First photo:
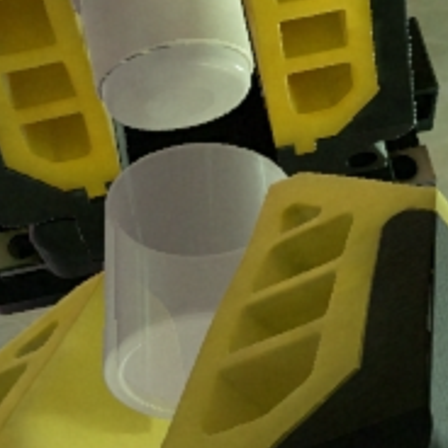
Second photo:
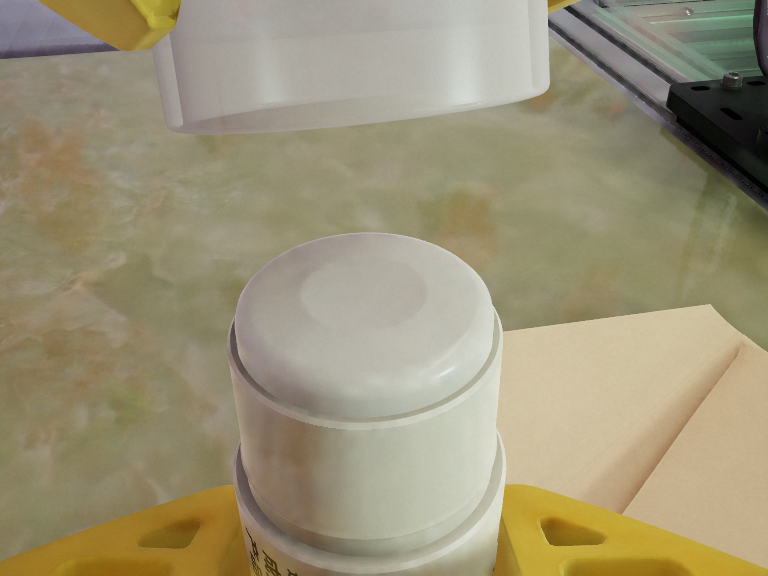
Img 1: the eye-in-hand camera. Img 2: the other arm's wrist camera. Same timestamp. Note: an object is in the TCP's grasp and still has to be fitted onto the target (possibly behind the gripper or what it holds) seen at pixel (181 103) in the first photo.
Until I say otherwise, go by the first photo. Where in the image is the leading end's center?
[200, 204]

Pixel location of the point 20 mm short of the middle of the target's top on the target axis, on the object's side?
[209, 236]

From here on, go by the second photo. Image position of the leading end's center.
[358, 108]

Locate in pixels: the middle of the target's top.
[365, 289]

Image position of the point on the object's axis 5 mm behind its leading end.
[350, 31]

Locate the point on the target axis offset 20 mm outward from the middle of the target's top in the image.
[362, 37]

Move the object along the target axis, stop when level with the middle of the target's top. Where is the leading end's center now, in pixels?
[361, 290]

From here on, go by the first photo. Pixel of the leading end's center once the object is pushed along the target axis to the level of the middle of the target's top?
[179, 104]

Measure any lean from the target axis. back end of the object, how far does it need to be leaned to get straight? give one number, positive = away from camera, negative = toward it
+18°

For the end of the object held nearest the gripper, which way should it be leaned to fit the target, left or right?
right

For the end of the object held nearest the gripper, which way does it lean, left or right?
left

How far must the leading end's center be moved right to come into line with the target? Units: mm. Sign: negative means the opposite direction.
+0.3

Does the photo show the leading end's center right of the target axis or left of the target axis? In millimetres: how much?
0.3 mm left

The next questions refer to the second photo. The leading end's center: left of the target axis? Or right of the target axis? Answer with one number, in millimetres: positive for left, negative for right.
+0.3
